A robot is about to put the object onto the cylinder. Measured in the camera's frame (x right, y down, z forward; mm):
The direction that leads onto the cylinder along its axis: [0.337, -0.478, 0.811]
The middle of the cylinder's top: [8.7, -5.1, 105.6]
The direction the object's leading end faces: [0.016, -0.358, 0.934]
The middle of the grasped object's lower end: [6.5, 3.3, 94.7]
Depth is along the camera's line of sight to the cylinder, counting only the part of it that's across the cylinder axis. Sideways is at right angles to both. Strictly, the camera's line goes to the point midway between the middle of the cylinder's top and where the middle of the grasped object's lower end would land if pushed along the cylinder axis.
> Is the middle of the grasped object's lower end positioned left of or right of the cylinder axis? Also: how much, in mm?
Right, 3.0 mm

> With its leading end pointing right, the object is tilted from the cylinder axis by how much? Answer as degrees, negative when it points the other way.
-12.9

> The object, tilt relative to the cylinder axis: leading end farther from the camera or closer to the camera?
Farther

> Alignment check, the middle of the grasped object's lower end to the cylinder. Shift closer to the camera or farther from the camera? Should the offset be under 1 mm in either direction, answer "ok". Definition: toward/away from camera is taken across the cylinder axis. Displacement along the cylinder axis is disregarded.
ok
